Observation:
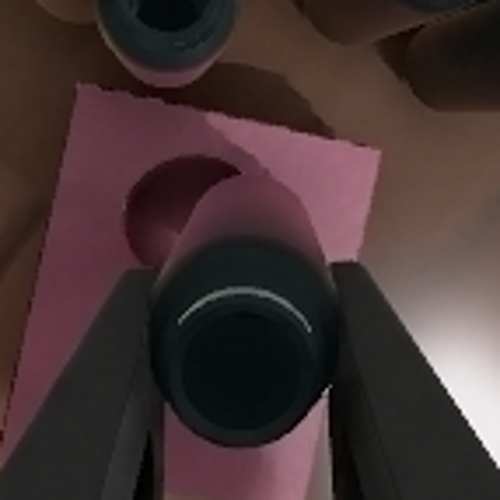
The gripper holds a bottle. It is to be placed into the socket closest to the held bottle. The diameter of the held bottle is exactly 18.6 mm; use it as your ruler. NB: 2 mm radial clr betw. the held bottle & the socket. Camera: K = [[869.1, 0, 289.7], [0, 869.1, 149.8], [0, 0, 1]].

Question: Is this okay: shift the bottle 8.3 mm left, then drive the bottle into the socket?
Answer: No. Swing the bottle's rear end 6.2° right, pivoting on its leading end. Then make that move, and slide it straight in.
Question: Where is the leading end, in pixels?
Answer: (250, 235)
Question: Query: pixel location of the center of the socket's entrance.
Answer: (194, 229)
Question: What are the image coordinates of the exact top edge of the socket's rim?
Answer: (194, 154)
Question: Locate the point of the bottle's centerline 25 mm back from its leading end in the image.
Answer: (248, 269)
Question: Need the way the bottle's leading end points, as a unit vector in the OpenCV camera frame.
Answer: [-0.04, -0.07, 1.00]
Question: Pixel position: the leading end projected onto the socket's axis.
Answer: (195, 231)
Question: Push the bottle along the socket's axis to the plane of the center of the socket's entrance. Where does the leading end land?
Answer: (248, 232)
